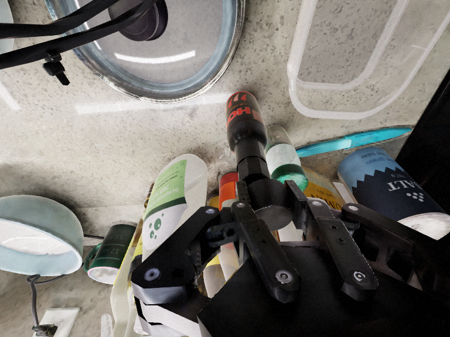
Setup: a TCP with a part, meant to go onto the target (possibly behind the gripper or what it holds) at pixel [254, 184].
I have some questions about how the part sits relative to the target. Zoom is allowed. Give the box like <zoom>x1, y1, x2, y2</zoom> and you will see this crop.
<zoom>190, 140, 300, 250</zoom>
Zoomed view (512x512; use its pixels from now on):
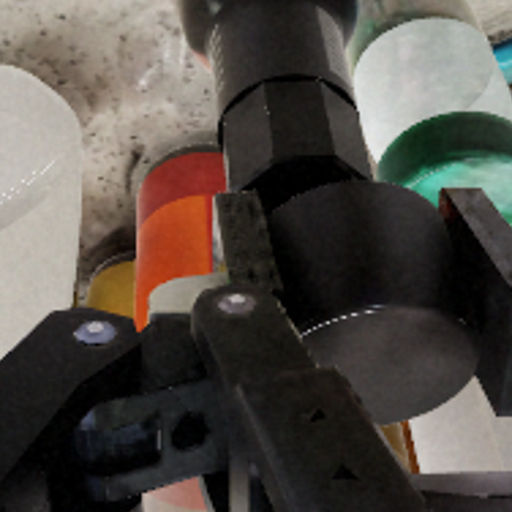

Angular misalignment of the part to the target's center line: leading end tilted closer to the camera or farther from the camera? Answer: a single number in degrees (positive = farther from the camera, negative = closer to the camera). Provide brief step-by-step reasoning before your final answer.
Leading end at (345, 249)
20 mm back along its center line: (366, 343)
If it were straight, that would be at (364, 344)
The difference has a component of 0.3 px closer to the camera
At about 3.77 px/mm, that's 0.3 / 3.77 = 0.1 mm
Its rear end leans asin(0.1 / 20) = 0° that way
Final answer: 0

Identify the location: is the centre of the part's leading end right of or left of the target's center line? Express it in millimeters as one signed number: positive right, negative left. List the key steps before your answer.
Leading end at (345, 249), target at (300, 207)
Gap along the axis ≈ 16.3 mm
Pushed straight on, it lands at (332, 183)
Its miss has a component of 35.7 px right
Scale that way ≈ 5.35 px/mm
Offset = 35.7 / 5.35 = 6.7 mm
Final answer: +6.7

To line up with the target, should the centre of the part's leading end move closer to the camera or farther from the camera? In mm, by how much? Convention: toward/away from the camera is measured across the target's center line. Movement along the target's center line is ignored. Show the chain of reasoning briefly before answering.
Leading end at (345, 249), target at (300, 207)
Gap along the axis ≈ 16.3 mm
Pushed straight on, it lands at (332, 183)
Its miss has a component of 18.4 px closer to the camera
Scale that way ≈ 3.7 px/mm
Offset = 18.4 / 3.7 = 5.0 mm
Final answer: Farther, 5.0 mm

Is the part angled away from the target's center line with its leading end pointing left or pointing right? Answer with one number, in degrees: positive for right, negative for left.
-1
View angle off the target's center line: 46°
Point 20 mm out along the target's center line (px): (313, 289)
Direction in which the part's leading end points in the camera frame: [-0.02, -0.66, 0.76]
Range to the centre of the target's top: 18.6 cm
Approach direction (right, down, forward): [-0.01, -0.66, 0.75]
